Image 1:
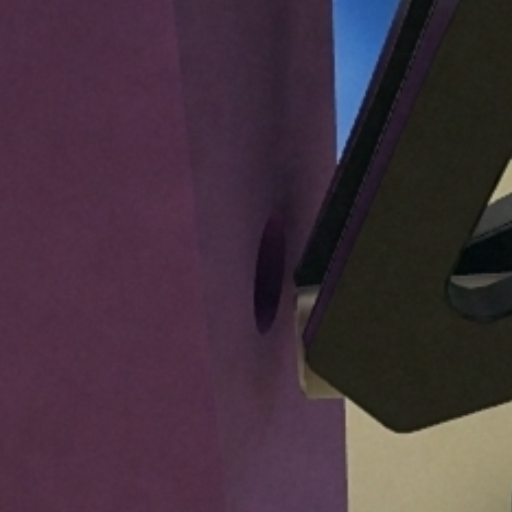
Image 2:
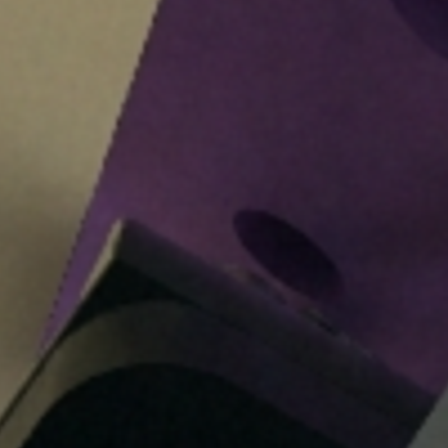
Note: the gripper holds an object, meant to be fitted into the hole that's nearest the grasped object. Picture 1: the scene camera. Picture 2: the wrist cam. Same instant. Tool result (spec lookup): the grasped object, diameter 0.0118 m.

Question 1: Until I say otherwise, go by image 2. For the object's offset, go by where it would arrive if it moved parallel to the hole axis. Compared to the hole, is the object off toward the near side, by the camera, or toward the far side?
Toward the far side, 7.4 mm.
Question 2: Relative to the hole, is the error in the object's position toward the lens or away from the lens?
Away from the lens
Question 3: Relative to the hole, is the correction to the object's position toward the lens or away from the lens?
Toward the lens
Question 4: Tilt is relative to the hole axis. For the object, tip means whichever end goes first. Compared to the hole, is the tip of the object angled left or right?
Left.
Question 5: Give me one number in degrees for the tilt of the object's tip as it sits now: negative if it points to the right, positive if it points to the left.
+14°
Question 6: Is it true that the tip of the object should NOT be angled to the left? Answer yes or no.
yes
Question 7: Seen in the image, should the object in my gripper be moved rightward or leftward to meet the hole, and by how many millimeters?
Rightward, 2.0 mm
